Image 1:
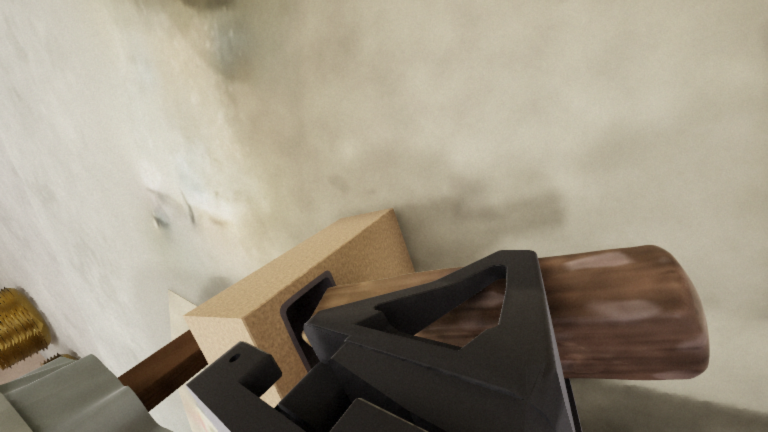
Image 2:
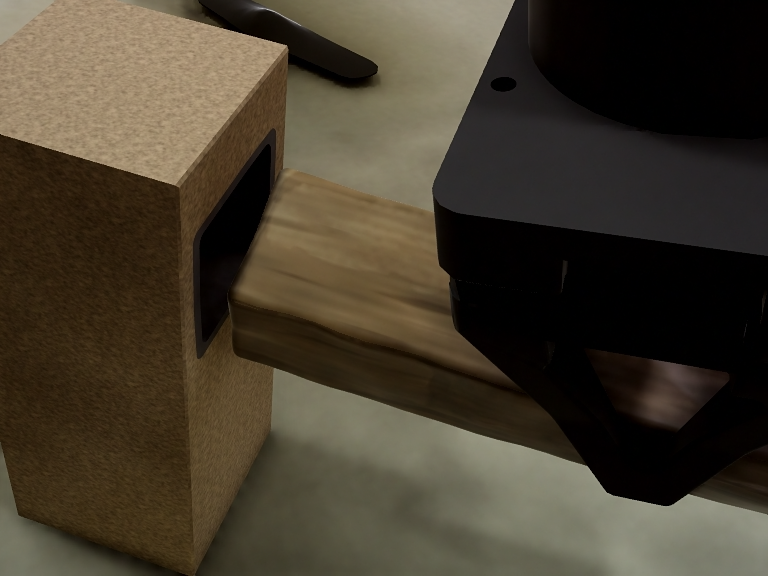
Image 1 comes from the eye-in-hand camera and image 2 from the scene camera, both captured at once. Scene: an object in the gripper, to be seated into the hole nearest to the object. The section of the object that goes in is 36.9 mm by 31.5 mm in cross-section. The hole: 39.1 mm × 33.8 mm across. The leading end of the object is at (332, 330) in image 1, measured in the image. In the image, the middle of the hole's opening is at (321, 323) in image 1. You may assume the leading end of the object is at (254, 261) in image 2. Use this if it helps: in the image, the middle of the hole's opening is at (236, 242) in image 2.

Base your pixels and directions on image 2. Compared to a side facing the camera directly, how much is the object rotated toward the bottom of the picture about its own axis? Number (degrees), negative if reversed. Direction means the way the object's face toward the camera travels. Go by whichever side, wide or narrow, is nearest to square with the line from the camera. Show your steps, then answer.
Across its leading end, its midline runs from (226, 328) to (281, 198)
Square to the camera, that would run from (231, 337) to (278, 185)
So it's rolled about 28° toward the top of the picture
=> -28

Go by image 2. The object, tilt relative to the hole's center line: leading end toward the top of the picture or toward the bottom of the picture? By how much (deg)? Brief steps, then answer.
Leading end at (254, 261)
50 mm back along its center line: (467, 327)
If it were straight, that would be at (467, 325)
The difference has a component of 2.2 px toward the bottom of the picture
At about 4.54 px/mm, that's 2.2 / 4.54 = 0.5 mm
Its back end leans asin(0.5 / 50) = 1° that way, so its leading end points toward the top of the picture
=> 1° up

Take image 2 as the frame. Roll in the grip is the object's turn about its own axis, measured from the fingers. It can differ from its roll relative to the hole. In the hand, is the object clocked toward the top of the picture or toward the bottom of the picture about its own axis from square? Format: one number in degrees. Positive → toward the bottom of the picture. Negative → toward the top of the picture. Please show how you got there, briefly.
Across its leading end, its midline runs from (226, 328) to (281, 198)
Square in the fingers, that would run from (226, 318) to (280, 209)
So it's rolled about 13° toward the bottom of the picture
=> 13

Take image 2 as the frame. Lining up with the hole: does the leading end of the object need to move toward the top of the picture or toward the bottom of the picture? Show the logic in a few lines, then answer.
Leading end at (254, 261), hole at (236, 242)
Gap along the axis ≈ 6.3 mm
Pushed straight in, it lands at (228, 253)
Its miss has a component of 13.3 px toward the bottom of the picture
Scale that way ≈ 4.38 px/mm
Offset = 13.3 / 4.38 = 3.0 mm
=> Up

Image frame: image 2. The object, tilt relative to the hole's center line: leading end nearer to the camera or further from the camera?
Nearer

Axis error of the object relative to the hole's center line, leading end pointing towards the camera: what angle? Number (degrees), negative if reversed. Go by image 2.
5

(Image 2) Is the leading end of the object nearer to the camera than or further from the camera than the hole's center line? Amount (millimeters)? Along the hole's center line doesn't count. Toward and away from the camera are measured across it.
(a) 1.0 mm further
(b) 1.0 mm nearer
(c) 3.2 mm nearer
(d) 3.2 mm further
c

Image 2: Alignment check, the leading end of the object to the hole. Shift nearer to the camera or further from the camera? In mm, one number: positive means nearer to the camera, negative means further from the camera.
-3.2

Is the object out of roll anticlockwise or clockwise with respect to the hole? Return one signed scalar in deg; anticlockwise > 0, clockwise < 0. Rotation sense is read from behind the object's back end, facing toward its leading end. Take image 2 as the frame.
18

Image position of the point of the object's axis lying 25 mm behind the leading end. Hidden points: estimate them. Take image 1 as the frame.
(371, 328)

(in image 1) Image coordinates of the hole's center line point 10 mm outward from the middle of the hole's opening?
(335, 323)

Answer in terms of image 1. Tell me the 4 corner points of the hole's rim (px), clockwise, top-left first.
(283, 310), (327, 274), (352, 333), (314, 376)

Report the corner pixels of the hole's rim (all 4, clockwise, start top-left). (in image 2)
(271, 137), (267, 246), (201, 349), (198, 237)

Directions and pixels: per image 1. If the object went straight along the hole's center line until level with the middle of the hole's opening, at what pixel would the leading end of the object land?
(324, 330)

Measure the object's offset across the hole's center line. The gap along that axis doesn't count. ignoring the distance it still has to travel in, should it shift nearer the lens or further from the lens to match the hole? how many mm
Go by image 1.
nearer the lens, 2.7 mm
